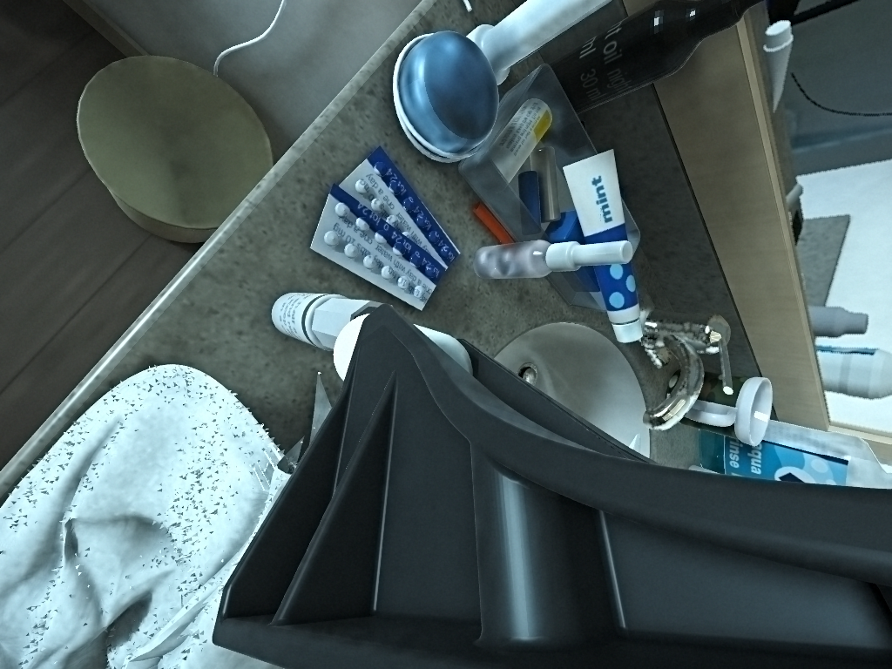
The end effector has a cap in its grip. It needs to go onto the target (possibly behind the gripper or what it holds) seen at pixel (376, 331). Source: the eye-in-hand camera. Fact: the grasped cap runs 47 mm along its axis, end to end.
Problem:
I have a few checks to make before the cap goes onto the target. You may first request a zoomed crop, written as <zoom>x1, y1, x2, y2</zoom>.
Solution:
<zoom>280, 230, 460, 410</zoom>
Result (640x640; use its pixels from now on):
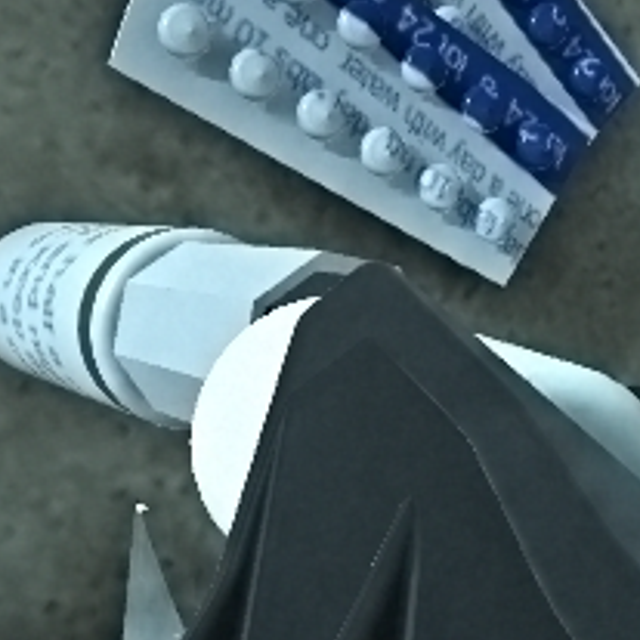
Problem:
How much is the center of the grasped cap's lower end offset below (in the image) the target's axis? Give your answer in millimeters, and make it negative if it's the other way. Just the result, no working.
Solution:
7.9
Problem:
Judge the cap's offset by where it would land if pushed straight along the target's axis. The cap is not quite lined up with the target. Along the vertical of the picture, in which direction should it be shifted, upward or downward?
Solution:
Upward
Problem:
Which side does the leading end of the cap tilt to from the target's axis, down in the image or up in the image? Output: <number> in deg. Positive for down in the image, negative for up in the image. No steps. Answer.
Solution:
-4.7
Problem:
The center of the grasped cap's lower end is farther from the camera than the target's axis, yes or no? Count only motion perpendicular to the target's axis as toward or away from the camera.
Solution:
No
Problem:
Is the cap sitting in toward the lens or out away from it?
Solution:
in
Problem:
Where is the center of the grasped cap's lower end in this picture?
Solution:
(321, 429)
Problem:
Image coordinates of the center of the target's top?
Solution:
(343, 360)
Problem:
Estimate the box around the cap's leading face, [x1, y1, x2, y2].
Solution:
[186, 294, 442, 559]
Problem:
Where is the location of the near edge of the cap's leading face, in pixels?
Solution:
(193, 398)
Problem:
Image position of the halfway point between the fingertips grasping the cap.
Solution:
(480, 348)
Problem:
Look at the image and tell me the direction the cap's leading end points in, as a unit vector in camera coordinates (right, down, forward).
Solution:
[-0.56, -0.18, 0.81]
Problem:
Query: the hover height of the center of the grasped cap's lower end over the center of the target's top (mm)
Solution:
2.5 mm
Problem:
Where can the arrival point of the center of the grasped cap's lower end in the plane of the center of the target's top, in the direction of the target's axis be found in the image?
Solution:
(311, 426)
